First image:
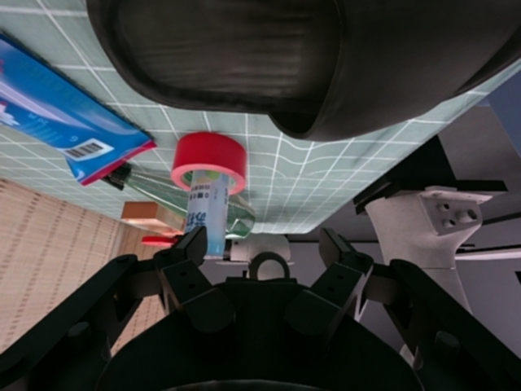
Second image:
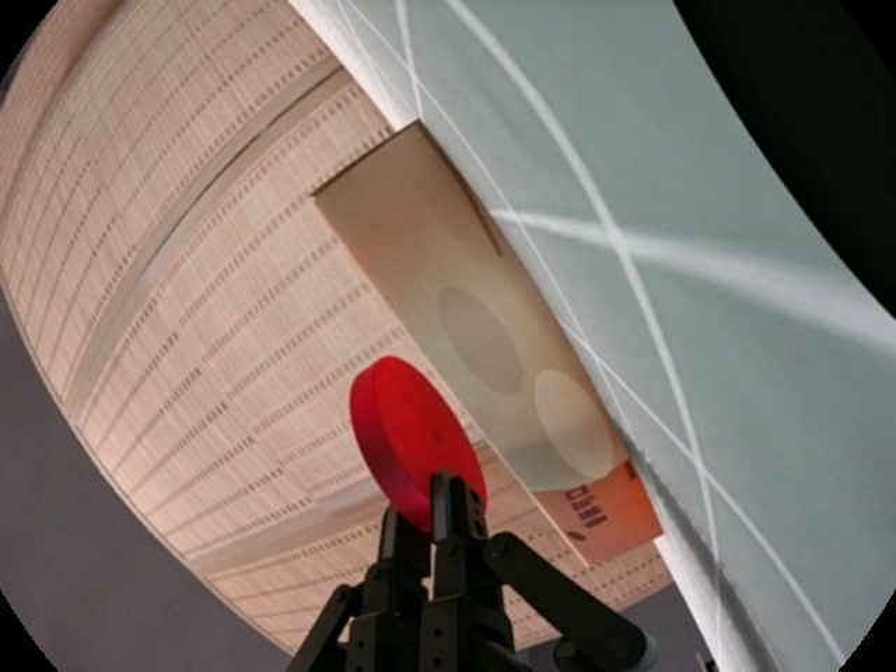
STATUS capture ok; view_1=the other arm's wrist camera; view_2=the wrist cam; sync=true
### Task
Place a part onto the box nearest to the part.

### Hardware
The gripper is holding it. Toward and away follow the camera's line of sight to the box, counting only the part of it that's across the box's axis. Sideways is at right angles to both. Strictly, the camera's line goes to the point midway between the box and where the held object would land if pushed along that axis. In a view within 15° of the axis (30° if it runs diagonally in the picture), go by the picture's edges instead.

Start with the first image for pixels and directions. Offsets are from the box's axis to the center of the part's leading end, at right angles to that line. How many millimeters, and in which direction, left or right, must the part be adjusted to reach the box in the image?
7.3 mm, left

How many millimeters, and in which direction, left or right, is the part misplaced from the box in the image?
7.3 mm, right
